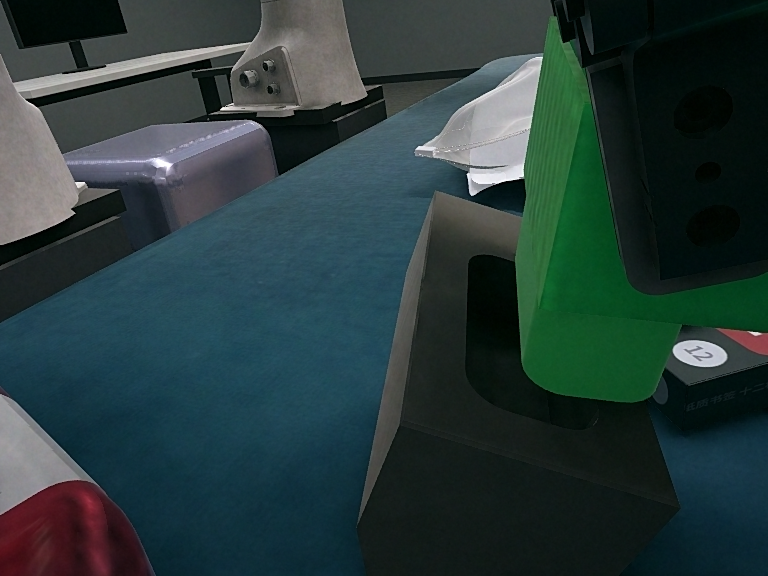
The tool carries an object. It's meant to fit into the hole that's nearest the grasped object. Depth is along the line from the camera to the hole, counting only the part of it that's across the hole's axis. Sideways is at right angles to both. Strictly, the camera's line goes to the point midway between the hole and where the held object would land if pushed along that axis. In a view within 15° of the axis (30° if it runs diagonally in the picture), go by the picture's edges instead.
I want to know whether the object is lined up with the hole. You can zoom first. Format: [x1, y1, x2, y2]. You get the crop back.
[338, 140, 768, 570]
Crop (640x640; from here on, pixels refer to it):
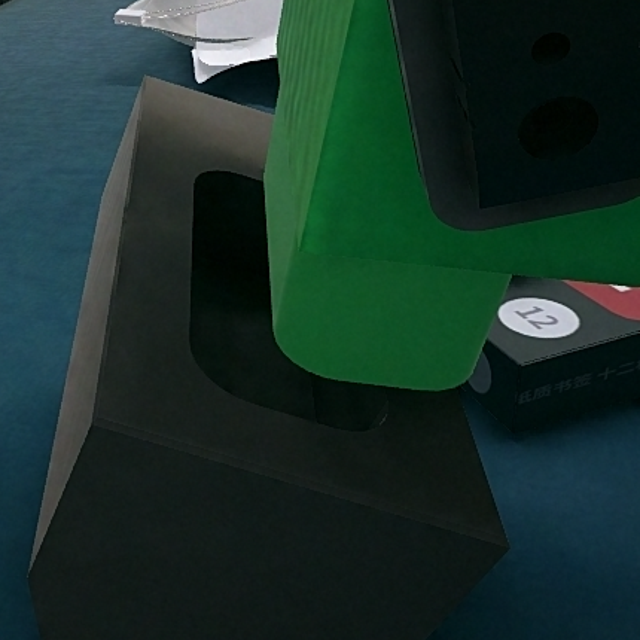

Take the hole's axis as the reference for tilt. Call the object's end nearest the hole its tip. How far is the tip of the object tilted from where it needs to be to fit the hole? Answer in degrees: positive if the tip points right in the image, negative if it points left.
+11.8°

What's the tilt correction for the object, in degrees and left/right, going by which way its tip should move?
11.8° left

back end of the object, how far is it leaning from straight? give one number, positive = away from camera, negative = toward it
-7.1°

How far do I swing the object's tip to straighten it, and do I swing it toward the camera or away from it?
7.1°, toward the camera

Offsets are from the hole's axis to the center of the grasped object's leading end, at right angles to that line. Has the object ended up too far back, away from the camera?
Yes

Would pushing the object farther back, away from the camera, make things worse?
Yes

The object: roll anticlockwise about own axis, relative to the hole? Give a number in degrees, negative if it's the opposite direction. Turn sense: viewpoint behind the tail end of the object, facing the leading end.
-0.4
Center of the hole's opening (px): (278, 278)
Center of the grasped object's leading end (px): (354, 255)
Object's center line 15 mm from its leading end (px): (375, 177)
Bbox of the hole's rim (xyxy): [189, 171, 387, 428]
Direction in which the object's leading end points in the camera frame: [-0.02, 0.81, 0.58]
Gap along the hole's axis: 5 mm
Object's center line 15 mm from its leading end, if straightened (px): (397, 180)
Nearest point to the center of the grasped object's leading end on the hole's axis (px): (290, 256)
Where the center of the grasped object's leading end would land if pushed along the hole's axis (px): (342, 277)
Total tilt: 13.8°
